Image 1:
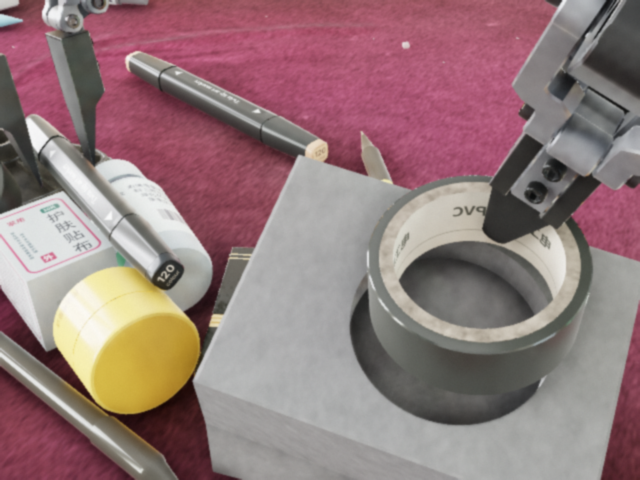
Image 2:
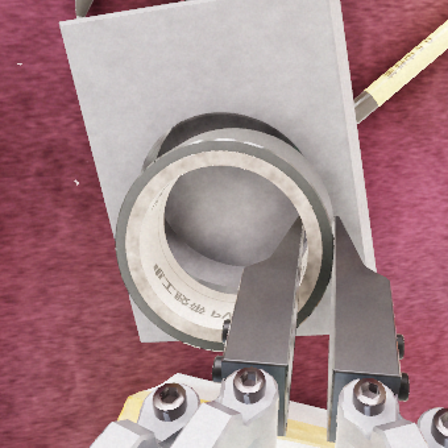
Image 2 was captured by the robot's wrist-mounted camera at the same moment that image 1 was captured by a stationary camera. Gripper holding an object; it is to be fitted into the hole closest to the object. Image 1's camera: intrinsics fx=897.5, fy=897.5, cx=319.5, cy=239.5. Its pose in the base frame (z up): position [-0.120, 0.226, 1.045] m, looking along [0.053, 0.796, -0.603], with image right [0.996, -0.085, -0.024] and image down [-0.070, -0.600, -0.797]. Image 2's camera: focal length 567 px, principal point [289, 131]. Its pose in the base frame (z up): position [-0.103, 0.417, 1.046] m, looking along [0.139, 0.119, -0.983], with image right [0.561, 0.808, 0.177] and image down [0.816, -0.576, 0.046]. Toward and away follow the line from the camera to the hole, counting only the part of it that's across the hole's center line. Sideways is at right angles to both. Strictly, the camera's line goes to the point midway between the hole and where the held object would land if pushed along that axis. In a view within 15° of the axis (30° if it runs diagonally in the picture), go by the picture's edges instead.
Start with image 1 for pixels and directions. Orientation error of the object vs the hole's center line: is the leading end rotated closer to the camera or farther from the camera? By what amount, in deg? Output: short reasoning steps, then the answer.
Leading end at [473, 303]
20 mm back along its center line: [478, 260]
If it were straight, that would be at [485, 269]
The difference has a component of 7.1 px farther from the camera
At about 3.37 px/mm, that's 7.1 / 3.37 = 2.1 mm
Its rear end leans asin(2.1 / 20) = 6° that way, so its leading end points closer to the camera
Answer: Closer, 6°
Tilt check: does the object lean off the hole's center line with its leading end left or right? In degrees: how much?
Right, 7°
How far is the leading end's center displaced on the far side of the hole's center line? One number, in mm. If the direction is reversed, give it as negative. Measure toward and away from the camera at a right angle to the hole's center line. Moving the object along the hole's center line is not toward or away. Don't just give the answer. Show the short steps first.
Image 1: leading end at [473, 303], hole at [452, 325]
Image 2: leading end at [236, 224], hole at [227, 203]
Let g be the gap along the axis, d the offset away from image 1's camera, and s the offset to the right in image 1
s ≈ 3.4 mm
In image 1 it looks 7.6 mm out along the axis: 0.43 g + 0.9 d - 0.01 s = 7.6
In image 2 it looks 3.5 mm out along the axis: 0.46 g - 0.58 d + 0.67 s = 3.5
Solving: g = 8.3 mm, d = 4.5 mm
Answer: 4.5
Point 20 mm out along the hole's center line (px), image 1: [462, 294]
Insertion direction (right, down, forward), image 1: [-0.01, 0.49, 0.87]
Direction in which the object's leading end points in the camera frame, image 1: [0.07, 0.61, 0.79]
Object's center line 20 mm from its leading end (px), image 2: [223, 246]
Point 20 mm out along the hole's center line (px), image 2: [208, 231]
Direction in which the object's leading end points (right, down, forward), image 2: [0.07, -0.13, 0.99]
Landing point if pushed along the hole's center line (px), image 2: [243, 212]
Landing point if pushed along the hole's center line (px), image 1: [468, 316]
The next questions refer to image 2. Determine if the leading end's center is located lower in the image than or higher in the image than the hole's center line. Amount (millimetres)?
Lower, 2.8 mm
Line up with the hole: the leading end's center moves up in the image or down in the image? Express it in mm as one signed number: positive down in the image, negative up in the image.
-2.8
